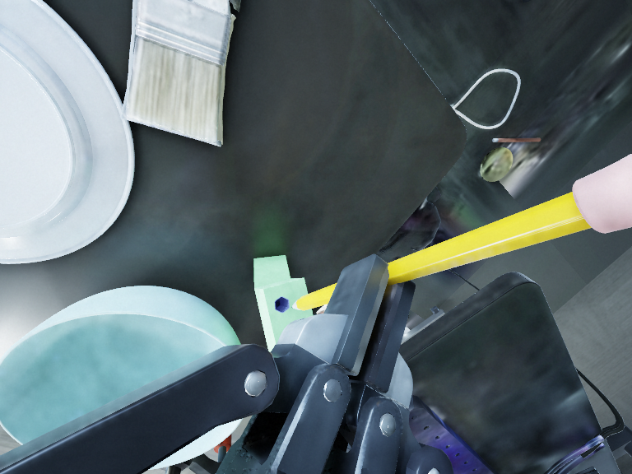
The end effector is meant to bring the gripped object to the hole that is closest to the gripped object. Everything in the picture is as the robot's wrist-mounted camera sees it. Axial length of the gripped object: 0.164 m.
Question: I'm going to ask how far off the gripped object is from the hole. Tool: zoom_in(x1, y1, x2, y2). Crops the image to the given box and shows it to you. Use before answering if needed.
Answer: zoom_in(250, 260, 350, 360)
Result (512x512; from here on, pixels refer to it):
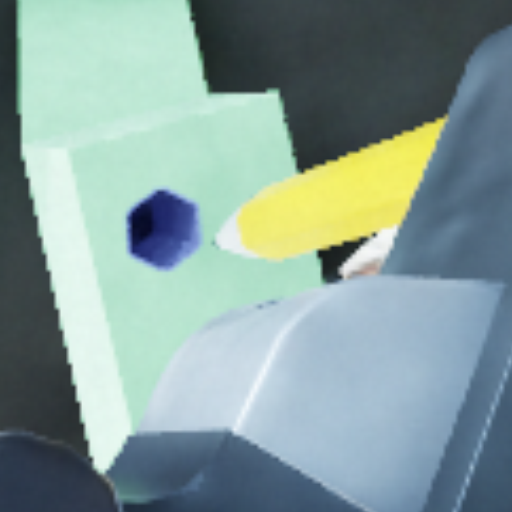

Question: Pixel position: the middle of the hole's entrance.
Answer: (163, 229)

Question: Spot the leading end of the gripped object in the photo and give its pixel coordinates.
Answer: (214, 243)

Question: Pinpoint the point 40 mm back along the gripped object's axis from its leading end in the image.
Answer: (388, 184)

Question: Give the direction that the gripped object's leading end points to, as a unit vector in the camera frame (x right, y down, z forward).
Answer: [-0.46, 0.33, 0.82]

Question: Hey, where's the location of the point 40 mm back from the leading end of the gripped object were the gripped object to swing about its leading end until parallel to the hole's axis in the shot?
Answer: (339, 278)

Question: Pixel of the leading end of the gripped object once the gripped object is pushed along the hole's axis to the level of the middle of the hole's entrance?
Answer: (163, 228)

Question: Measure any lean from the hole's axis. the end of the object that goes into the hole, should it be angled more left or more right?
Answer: right

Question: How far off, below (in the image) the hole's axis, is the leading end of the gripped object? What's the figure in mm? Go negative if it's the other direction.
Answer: -0.1

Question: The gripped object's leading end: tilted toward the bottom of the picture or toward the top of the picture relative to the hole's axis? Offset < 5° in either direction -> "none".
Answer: Down

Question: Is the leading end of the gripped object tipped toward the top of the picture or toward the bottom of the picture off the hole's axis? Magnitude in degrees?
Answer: Down, 11°
